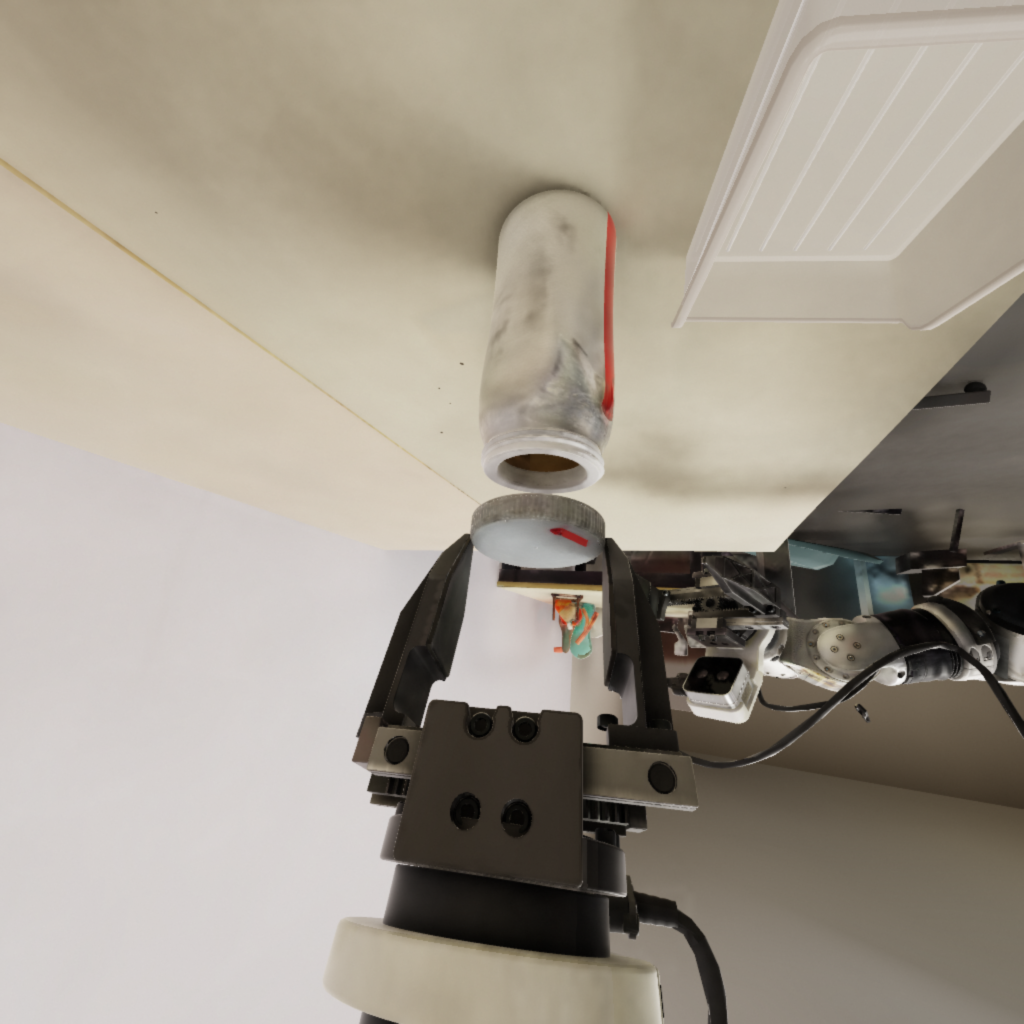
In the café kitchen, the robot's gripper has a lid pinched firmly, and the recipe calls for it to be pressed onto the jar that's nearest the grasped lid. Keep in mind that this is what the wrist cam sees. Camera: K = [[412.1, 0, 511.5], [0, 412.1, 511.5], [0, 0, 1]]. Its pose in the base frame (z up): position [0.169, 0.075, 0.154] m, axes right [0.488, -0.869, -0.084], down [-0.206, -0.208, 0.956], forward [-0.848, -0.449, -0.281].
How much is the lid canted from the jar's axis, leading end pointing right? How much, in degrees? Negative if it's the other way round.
0
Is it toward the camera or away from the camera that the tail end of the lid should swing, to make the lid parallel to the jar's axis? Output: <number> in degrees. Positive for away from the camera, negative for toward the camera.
10
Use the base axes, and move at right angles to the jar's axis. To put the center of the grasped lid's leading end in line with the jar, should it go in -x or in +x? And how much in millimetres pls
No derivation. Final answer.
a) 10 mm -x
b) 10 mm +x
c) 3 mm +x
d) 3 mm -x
b
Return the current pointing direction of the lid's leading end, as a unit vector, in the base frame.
[-0.15, -0.09, -0.98]
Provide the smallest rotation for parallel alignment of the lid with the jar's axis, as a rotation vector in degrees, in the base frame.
[5, -9, 0]
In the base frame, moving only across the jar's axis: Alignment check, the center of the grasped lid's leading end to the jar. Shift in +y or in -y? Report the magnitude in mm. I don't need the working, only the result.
+y, 6 mm
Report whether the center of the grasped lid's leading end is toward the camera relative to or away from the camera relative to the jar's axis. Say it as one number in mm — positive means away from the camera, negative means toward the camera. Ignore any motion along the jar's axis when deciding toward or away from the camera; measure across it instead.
11
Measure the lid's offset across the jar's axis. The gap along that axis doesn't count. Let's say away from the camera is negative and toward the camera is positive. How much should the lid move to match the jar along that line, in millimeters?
+11 mm
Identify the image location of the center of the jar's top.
[541, 474]
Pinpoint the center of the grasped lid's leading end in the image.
[537, 524]
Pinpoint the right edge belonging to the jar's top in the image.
[601, 478]
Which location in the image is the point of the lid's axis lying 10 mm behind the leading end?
[536, 549]
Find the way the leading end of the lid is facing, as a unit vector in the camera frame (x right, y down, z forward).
[0.08, -0.89, 0.45]
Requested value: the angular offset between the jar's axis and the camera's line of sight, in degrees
68°
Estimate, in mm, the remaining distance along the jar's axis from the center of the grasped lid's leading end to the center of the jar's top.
16 mm
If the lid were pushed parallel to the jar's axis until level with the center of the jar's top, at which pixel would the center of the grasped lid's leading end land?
[540, 485]
